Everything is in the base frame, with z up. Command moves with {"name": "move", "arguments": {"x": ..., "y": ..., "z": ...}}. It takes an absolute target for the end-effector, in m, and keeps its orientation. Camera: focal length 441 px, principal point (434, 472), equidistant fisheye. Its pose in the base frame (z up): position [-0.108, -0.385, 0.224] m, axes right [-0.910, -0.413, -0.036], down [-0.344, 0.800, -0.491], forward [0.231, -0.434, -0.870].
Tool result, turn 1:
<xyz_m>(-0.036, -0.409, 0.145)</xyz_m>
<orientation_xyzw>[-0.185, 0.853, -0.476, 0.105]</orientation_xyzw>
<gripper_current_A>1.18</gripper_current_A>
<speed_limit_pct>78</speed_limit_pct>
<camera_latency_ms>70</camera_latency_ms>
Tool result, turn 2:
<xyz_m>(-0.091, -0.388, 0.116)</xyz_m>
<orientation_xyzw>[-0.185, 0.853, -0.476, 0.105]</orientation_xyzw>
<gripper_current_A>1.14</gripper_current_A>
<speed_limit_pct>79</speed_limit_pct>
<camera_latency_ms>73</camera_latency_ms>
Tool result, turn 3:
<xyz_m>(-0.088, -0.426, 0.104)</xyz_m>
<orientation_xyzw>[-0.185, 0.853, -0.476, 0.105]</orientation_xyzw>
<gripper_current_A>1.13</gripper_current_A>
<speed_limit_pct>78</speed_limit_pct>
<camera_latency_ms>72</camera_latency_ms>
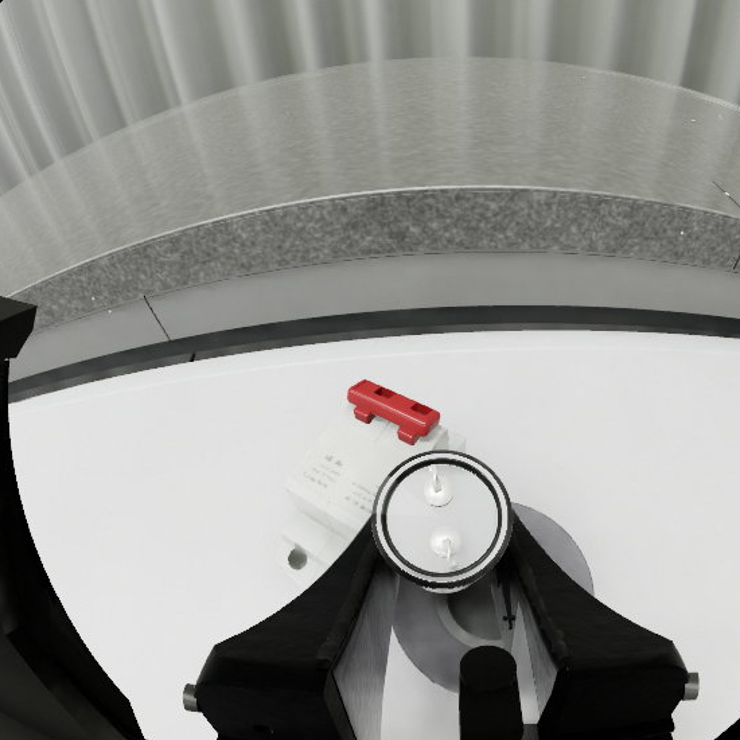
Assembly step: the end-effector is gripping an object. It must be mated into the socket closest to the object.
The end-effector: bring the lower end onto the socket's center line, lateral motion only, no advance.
{"name": "move", "arguments": {"x": -0.106, "y": -0.423, "z": 0.104}}
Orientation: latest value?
[-0.185, 0.853, -0.476, 0.105]
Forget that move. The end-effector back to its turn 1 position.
{"name": "move", "arguments": {"x": -0.036, "y": -0.409, "z": 0.145}}
